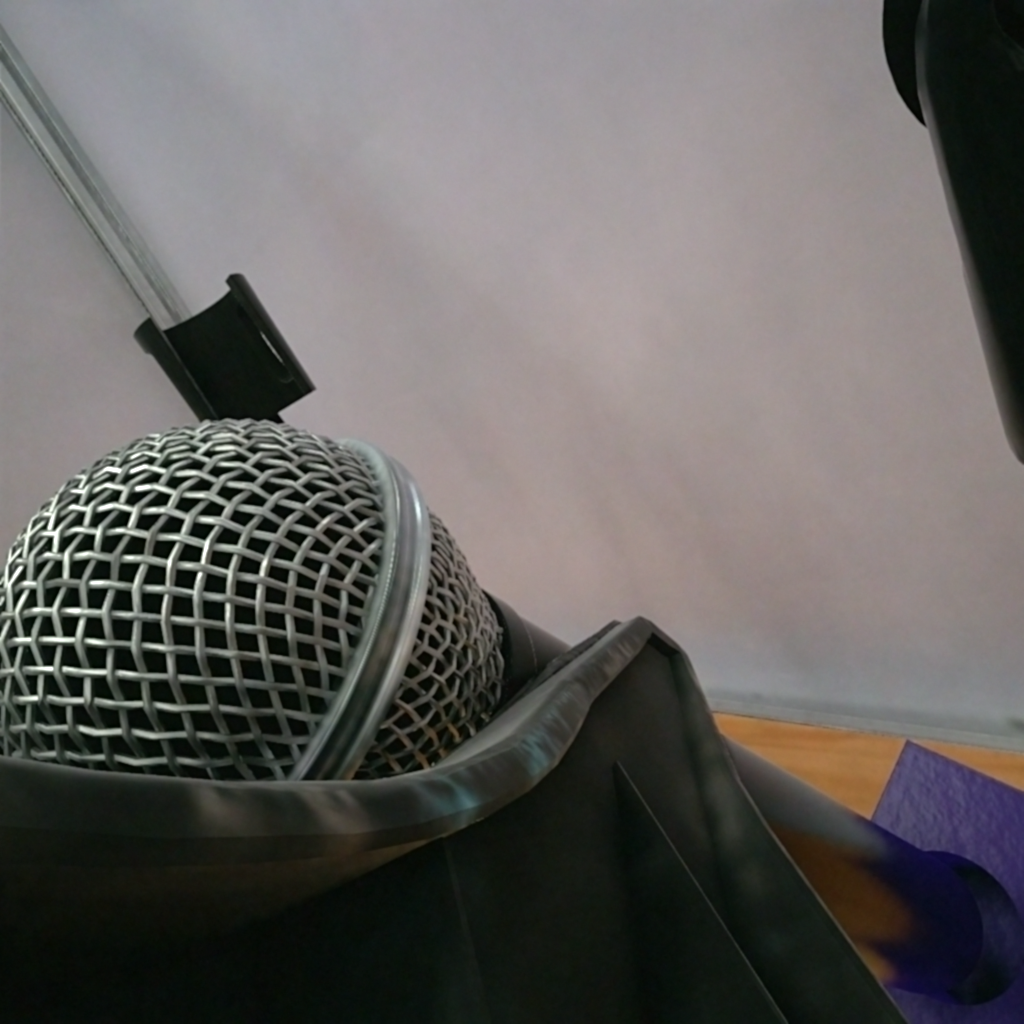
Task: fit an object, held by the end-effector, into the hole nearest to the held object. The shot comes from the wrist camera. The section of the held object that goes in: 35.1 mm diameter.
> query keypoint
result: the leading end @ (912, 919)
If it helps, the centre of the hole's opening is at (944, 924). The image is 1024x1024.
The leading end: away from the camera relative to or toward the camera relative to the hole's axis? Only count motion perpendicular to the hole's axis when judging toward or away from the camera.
Away
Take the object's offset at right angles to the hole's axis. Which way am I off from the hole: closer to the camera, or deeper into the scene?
Deeper into the scene.
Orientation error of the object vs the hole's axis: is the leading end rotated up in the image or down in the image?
Down
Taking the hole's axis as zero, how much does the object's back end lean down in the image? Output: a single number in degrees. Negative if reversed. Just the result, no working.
-2
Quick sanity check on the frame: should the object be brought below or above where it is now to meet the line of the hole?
Above
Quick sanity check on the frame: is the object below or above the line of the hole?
Below
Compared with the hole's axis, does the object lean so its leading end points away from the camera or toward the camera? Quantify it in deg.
Toward, 2°
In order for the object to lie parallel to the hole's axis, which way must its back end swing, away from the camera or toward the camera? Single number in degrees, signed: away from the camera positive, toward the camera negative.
-2
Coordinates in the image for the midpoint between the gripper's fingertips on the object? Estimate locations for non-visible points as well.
(515, 679)
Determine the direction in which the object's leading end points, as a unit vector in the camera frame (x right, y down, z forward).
[0.67, 0.46, 0.58]
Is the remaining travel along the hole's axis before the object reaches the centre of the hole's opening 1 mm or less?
No
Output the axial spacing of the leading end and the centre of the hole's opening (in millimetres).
16 mm
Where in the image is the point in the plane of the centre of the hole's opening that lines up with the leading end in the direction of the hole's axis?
(930, 925)
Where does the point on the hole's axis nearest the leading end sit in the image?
(925, 917)
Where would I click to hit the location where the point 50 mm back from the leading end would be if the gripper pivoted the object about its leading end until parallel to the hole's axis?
(841, 895)
